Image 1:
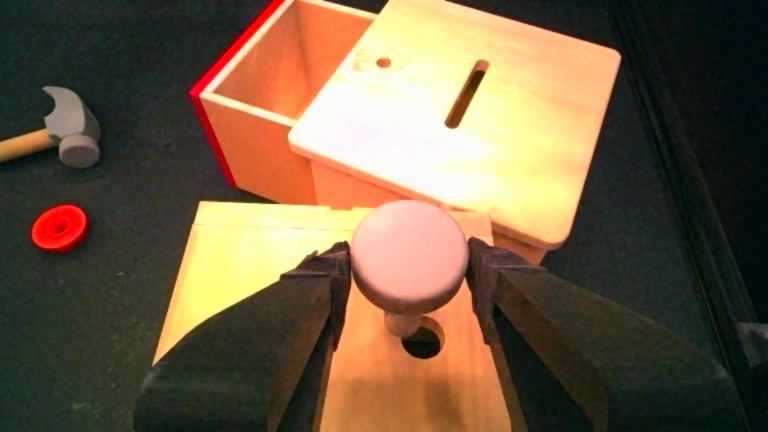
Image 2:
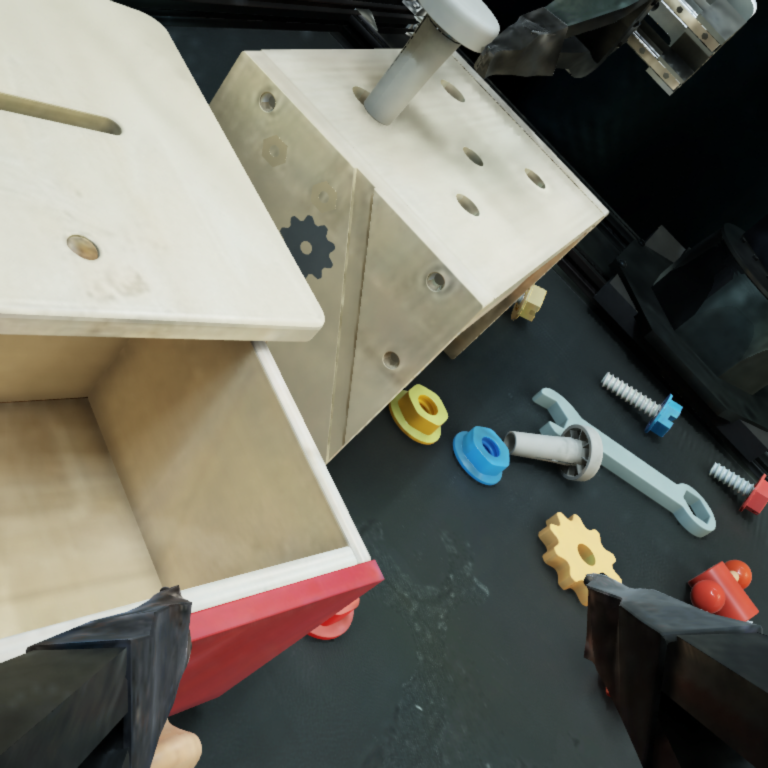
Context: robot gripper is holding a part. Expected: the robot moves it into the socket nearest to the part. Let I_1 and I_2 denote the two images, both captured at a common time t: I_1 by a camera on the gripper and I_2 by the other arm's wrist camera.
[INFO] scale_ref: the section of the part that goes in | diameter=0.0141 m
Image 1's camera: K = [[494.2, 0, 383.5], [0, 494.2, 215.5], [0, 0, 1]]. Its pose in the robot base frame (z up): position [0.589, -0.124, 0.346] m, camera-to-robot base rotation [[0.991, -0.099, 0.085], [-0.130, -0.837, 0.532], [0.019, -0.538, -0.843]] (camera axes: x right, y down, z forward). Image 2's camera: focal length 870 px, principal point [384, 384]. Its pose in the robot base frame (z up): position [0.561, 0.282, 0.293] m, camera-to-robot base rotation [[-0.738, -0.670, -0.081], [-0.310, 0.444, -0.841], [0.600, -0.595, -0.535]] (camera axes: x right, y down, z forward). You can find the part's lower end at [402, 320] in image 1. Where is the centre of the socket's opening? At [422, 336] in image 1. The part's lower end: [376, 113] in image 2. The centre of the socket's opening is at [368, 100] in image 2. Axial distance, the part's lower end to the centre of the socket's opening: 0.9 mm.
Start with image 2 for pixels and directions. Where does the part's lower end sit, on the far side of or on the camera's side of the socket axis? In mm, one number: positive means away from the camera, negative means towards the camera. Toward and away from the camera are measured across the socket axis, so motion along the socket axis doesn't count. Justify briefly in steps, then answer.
Image 2: lower end at [376, 113], socket at [368, 100]
Image 1: lower end at [402, 320], socket at [422, 336]
Let g be the gap along the axis, d the offset away from image 2's camera, and s the offset to the right in image 2
s ≈ 5.7 mm
In image 2 it looks -1.8 mm out along the axis: 0.94 g + 0.33 d = -1.8
In image 1 it looks 3.8 mm out along the axis: 0.34 g - 0.8 d - 0.5 s = 3.8
Solving: g = 0.9 mm, d = -7.9 mm
Answer: -7.9

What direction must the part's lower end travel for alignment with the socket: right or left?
left

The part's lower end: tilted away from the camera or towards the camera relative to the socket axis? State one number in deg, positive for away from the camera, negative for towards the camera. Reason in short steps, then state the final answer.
Lower end at [376, 113]
50 mm back along its center line: [457, 11]
If it were straight, that would be at [457, 10]
The difference has a component of 0.5 px towards the camera
At about 0.61 px/mm, that's 0.5 / 0.61 = 0.8 mm
Its rear end leans asin(0.8 / 50) = 1° that way, so its lower end points away from the camera
Answer: 1

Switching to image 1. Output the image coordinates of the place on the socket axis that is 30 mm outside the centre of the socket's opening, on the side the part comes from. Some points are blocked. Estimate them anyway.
[430, 305]

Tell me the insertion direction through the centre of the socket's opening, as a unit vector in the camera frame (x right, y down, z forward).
[-0.02, 0.54, 0.84]

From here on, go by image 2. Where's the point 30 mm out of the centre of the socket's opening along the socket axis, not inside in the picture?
[414, 41]

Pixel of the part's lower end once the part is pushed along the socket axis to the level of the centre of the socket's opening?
[375, 115]

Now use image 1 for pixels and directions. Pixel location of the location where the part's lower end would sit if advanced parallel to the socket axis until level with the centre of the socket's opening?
[401, 321]

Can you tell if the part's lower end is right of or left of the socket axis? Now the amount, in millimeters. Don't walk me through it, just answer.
8.7 mm left
